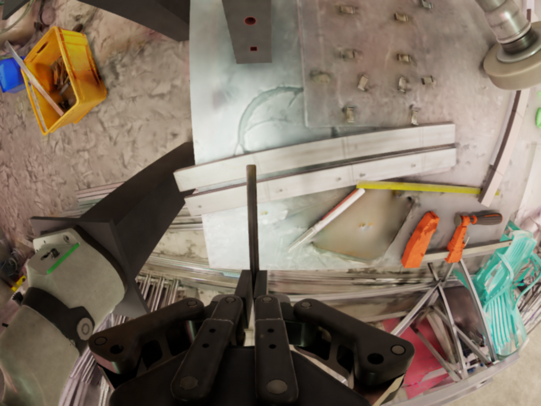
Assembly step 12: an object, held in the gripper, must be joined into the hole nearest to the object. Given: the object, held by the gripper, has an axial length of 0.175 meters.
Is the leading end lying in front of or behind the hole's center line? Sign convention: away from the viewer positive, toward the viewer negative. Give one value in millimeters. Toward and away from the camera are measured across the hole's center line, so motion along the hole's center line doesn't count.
8

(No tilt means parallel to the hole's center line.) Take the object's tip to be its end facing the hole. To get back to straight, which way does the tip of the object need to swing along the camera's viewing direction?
Away from the camera

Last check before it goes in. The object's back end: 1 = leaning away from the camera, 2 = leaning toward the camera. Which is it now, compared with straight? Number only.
1

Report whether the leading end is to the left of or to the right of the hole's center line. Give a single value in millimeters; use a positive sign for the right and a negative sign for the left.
3

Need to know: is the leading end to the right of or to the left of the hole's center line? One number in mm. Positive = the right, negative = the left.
3

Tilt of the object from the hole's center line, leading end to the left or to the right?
Left

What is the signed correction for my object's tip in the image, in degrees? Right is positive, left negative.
1.7°

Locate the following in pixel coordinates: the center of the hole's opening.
(250, 20)

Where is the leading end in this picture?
(251, 164)

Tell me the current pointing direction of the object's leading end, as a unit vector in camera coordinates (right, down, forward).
[-0.02, -0.99, -0.12]

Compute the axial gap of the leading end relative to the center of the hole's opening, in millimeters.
112 mm

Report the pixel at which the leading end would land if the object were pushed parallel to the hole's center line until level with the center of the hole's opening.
(253, 27)
